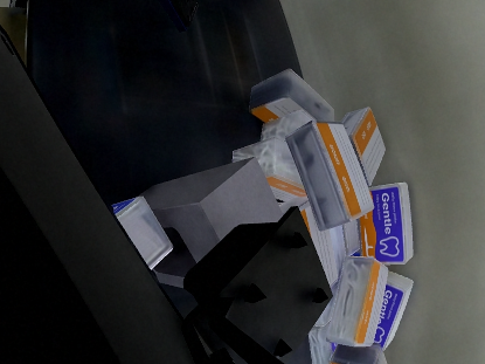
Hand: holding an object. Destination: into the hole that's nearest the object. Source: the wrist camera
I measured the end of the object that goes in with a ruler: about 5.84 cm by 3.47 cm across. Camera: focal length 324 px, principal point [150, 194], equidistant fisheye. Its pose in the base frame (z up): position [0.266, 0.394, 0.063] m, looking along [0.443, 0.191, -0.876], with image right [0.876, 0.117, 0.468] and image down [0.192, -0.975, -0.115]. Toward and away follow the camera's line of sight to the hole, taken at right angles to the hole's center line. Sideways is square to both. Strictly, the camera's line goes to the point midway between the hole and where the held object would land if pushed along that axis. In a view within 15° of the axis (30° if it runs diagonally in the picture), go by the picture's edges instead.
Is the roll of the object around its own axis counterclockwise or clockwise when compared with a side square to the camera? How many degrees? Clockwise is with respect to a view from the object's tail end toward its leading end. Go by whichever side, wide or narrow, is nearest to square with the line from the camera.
clockwise, 14°

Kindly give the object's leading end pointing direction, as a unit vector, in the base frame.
[0.73, 0.68, -0.10]

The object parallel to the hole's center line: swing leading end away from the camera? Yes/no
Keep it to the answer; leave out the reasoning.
no

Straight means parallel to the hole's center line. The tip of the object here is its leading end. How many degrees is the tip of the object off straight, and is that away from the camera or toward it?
5°, away from the camera

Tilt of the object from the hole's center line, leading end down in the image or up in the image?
up

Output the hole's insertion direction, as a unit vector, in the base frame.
[0.74, 0.67, 0.00]

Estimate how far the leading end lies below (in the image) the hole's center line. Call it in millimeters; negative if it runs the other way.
-24.4

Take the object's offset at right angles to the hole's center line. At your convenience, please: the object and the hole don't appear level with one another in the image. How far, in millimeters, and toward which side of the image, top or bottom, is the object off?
Toward the top, 24.4 mm
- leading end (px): [135, 224]
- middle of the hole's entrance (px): [163, 253]
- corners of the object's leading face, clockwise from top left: [102, 207], [144, 194], [175, 245], [128, 247]
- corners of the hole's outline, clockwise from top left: [128, 229], [175, 226], [207, 281], [155, 271]
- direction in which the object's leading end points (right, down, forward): [0.67, -0.51, 0.54]
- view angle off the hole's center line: 67°
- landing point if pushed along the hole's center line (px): [141, 220]
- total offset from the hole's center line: 24.7 mm
